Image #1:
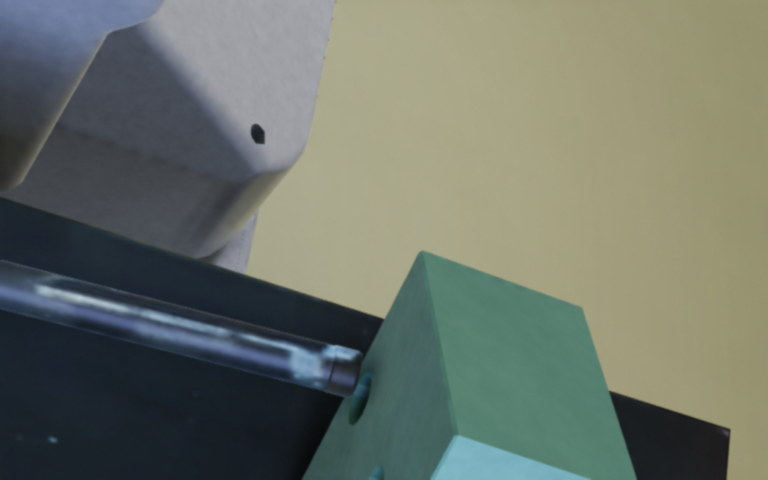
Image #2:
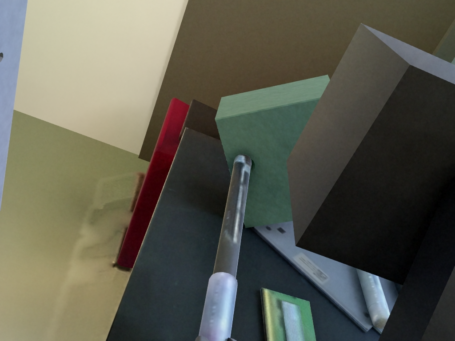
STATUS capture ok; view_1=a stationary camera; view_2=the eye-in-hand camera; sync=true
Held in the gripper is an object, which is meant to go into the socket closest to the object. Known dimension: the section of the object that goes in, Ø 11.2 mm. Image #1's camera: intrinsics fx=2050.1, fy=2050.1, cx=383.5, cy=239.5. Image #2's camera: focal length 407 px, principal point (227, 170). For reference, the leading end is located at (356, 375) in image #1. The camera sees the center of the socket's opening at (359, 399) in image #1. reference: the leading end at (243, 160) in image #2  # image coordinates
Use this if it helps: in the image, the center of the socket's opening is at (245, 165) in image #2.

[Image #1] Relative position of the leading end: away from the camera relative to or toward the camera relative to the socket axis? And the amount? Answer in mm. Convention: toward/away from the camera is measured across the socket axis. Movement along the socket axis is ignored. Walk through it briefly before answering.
Image #1: leading end at (356, 375), socket at (359, 399)
Image #2: leading end at (243, 160), socket at (245, 165)
Let g be the gap along the axis, d the offset away from image #1's camera, and s the offset downward in image #1
s ≈ -5.0 mm
In image #1 it looks 2.4 mm out along the axis: 0.96 g + 0.28 d = 2.4
In image #2 it looks -1.8 mm across the axis (right is positive): -0.67 d + 0.74 s = -1.8
Solving: g = 3.3 mm, d = -2.8 mm
So: toward, 2.8 mm
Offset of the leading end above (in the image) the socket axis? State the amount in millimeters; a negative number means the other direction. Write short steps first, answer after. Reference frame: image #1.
Leading end at (356, 375), socket at (359, 399)
Gap along the axis ≈ 3.4 mm
Pushed straight in, it lands at (370, 379)
Its miss has a component of 21.6 px up in the image
Scale that way ≈ 4.35 px/mm
Offset = 21.6 / 4.35 = 5.0 mm
So: 5.0
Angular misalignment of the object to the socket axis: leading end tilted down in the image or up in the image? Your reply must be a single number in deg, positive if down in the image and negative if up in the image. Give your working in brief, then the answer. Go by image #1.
Leading end at (356, 375)
50 mm back along its center line: (144, 321)
If it were straight, that would be at (152, 306)
The difference has a component of 16.5 px down in the image
At about 4.47 px/mm, that's 16.5 / 4.47 = 3.7 mm
Its tail end leans asin(3.7 / 50) = 4° that way, so its leading end points up in the image
So: -4
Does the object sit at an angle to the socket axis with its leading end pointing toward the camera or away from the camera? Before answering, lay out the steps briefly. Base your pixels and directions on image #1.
If it were straight, the object would be seen about 74° from end-on
It's seen about 81° from end-on
Its tail end leans 81 - 74 = 7° away from the camera, so its leading end points toward the camera
So: toward
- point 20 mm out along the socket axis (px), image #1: (280, 372)
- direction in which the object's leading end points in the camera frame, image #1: [0.96, 0.25, 0.15]
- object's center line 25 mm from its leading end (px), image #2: (239, 185)
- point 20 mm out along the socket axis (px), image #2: (243, 181)
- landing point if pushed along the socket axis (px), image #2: (243, 158)
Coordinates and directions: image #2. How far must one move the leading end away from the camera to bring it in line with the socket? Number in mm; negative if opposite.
5.4
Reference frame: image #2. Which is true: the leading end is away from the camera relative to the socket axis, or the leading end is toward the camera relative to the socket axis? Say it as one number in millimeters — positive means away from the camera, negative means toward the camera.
-5.4
